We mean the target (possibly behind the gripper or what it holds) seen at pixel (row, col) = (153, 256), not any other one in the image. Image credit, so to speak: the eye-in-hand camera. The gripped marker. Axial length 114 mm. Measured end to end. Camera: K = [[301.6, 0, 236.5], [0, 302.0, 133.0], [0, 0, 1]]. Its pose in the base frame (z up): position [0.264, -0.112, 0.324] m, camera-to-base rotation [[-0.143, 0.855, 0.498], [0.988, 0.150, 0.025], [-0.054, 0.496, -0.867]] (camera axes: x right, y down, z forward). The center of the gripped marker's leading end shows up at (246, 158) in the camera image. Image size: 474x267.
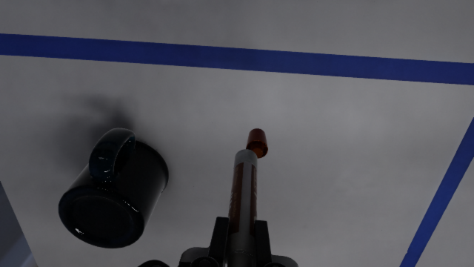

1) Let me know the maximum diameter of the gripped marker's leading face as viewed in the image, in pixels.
23
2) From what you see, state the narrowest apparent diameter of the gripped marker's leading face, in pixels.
19
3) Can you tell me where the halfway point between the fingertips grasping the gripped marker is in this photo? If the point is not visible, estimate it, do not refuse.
(240, 234)
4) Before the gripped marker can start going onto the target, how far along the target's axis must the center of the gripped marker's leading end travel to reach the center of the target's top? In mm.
12 mm
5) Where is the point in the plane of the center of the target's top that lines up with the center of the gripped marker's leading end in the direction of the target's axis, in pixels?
(246, 150)
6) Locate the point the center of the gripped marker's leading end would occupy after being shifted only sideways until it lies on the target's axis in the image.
(257, 161)
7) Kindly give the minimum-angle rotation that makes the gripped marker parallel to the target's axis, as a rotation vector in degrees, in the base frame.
[0, 1, 0]
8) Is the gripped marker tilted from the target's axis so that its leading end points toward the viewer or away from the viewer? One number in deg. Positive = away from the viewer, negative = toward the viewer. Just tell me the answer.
1
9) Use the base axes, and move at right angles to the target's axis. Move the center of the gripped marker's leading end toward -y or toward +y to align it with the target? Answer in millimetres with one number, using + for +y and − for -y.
9
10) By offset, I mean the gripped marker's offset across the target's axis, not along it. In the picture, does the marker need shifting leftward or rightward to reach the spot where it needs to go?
It needs shifting rightward.
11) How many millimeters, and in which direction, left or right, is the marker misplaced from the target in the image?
8 mm, left
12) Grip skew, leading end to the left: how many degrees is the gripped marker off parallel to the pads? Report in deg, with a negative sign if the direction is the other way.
-1
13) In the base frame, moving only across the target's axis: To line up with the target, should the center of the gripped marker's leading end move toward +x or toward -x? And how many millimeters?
1 mm +x
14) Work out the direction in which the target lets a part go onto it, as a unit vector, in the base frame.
[0.00, 0.00, -1.00]
